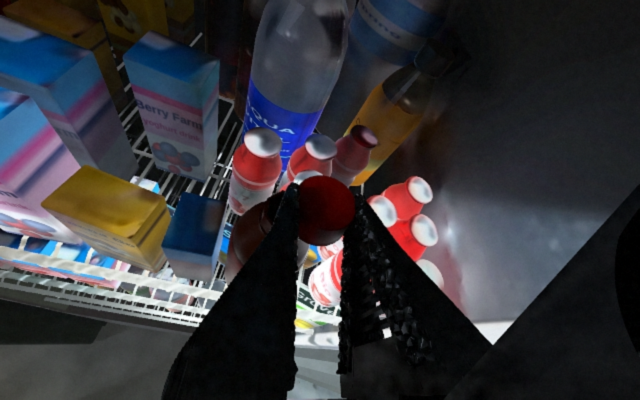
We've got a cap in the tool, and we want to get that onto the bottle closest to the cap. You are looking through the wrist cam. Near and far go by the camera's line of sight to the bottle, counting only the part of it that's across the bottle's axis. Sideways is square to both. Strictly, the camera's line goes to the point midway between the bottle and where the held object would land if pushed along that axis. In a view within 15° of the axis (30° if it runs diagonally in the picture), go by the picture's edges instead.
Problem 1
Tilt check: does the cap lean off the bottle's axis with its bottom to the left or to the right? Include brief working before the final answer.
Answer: Bottom at (317, 216)
10 mm back along its center line: (323, 206)
If it were straight, that would be at (325, 207)
The difference has a component of 1.9 px to the left
At about 2.15 px/mm, that's 1.9 / 2.15 = 0.9 mm
Its top leans asin(0.9 / 10) = 5° that way, so its bottom points to the right
So: right
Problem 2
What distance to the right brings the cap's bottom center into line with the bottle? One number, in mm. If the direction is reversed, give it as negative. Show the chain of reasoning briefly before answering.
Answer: Bottom at (317, 216), bottle at (288, 211)
Gap along the axis ≈ 4.5 mm
Pushed straight on, it lands at (314, 220)
Its miss has a component of 26.6 px to the right
Scale that way ≈ 1.98 px/mm
Offset = 26.6 / 1.98 = 13.4 mm
So: -13.4
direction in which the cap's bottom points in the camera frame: [-0.28, 0.51, 0.81]
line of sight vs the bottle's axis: 30 degrees
